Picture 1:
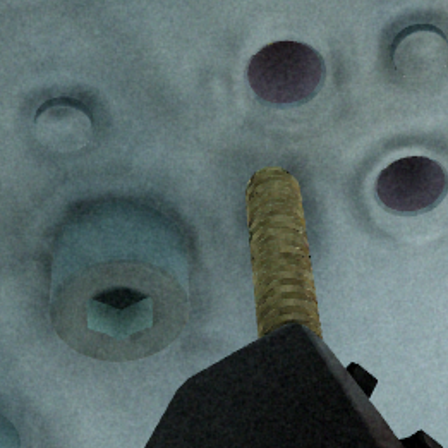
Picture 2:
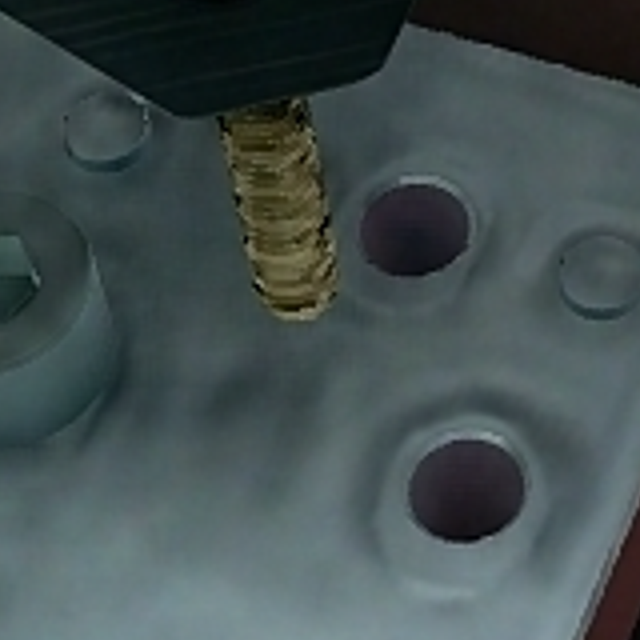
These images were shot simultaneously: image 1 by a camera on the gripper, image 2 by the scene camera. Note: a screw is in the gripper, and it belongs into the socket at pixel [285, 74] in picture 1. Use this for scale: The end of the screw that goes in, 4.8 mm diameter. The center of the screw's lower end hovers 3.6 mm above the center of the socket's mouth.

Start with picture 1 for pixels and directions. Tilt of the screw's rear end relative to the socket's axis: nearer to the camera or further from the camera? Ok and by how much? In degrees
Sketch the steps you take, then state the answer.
If it were straight, the screw would be seen about 38° from end-on
It's seen about 36° from end-on
Its rear end leans 38 - 36 = 2° nearer to the camera, so its leading end points further from the camera
=> nearer, 2°
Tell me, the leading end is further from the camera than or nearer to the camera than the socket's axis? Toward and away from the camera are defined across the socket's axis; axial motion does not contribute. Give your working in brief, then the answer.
Picture 1: leading end at (272, 182), socket at (285, 74)
Picture 2: leading end at (301, 297), socket at (414, 226)
Let g be the gap along the axis, d the offset away from picture 1's camera, and s the offset to the right in picture 1
s ≈ -2.7 mm
In picture 1 it looks 9.2 mm out along the axis: 0.55 g + 0.83 d + 0.02 s = 9.2
In picture 2 it looks -2.9 mm out along the axis: 0.55 g - 0.7 d - 0.45 s = -2.9
Solving: g = 3.6 mm, d = 8.7 mm
=> further
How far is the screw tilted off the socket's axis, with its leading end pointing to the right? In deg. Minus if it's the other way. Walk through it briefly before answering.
Leading end at (272, 182)
10 mm back along its center line: (280, 253)
If it were straight, that would be at (283, 256)
The difference has a component of 1.7 px to the left
At about 12.12 px/mm, that's 1.7 / 12.12 = 0.1 mm
Its rear end leans asin(0.1 / 10) = 1° that way, so its leading end points to the right
=> 1
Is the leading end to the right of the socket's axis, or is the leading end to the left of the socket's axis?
left
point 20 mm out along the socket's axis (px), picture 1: (311, 219)
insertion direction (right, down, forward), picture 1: [-0.10, -0.55, 0.83]
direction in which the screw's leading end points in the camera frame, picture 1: [-0.08, -0.53, 0.84]
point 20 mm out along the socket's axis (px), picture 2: (382, 27)
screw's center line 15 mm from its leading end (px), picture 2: (270, 142)
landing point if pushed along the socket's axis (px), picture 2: (308, 329)
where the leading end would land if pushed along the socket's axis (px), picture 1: (268, 158)
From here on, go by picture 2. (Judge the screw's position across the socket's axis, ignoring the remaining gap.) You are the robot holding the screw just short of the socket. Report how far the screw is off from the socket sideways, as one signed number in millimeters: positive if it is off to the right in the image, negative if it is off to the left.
-7.1 mm
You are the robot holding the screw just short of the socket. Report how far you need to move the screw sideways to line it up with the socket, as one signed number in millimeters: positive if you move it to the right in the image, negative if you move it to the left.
+7.1 mm
